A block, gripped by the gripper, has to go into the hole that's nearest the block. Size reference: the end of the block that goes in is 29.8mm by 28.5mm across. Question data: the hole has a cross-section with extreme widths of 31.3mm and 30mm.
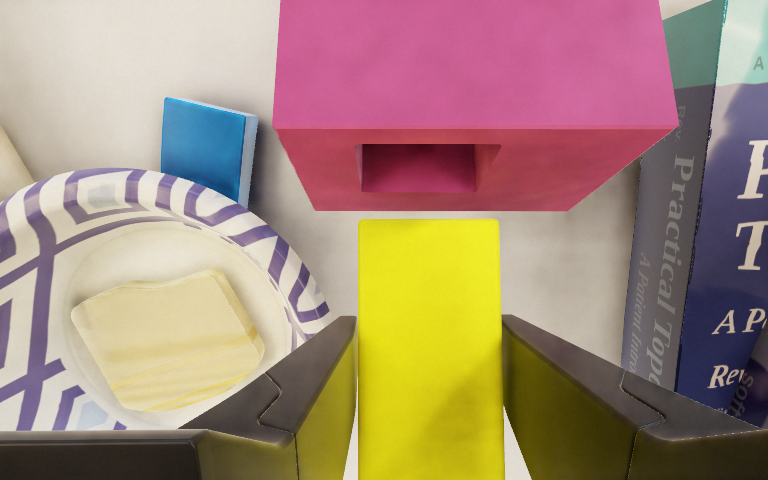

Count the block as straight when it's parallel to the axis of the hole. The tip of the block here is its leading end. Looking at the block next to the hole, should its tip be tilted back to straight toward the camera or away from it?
Its tip should be tilted back away from the camera.

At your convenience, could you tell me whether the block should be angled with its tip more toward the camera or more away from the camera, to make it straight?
Away

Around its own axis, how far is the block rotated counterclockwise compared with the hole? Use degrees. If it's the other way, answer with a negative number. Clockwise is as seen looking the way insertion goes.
1

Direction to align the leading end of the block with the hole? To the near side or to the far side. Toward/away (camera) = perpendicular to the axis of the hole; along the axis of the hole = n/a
near side
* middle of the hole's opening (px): (422, 171)
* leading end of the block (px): (424, 224)
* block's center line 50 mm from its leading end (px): (425, 440)
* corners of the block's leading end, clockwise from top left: (357, 218), (501, 217), (476, 230), (365, 230)
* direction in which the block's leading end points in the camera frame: [0.00, -1.00, 0.07]
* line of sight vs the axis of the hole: 68 degrees
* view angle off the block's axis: 84 degrees
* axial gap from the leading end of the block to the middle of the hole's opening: 13 mm
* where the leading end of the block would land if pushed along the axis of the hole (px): (423, 174)
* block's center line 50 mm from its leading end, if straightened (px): (428, 451)
